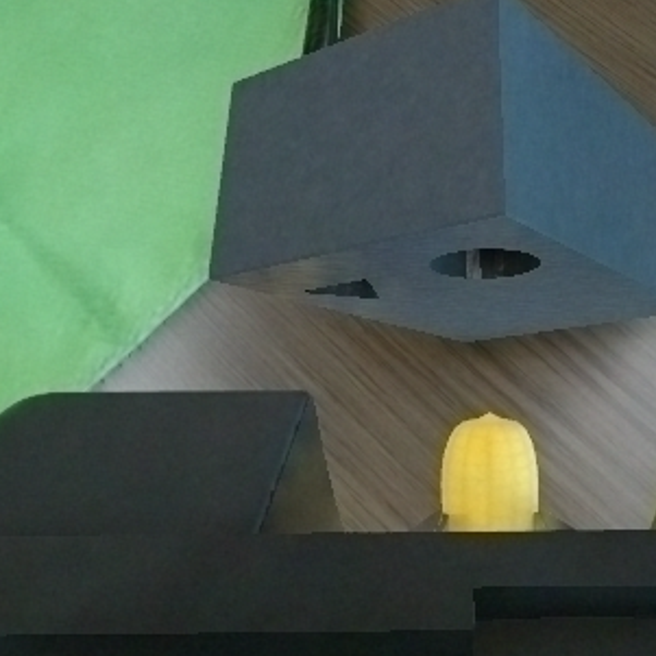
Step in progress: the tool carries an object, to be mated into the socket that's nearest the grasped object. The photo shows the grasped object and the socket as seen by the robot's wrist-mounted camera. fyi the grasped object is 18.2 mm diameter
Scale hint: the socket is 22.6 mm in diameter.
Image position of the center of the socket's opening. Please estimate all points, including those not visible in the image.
(484, 264)

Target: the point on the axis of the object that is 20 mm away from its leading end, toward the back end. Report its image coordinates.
(490, 526)

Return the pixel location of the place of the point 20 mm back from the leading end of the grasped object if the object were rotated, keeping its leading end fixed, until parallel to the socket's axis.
(491, 529)

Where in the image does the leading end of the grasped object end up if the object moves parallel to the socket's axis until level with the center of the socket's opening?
(485, 268)

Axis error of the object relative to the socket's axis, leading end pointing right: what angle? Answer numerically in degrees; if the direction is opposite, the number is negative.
1

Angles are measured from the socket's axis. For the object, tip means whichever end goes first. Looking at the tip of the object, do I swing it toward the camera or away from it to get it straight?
Away

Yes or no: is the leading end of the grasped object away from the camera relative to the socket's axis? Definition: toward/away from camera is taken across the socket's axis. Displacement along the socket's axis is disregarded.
yes

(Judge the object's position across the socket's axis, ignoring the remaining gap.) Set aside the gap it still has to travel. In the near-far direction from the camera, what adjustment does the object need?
Move it nearer the camera.
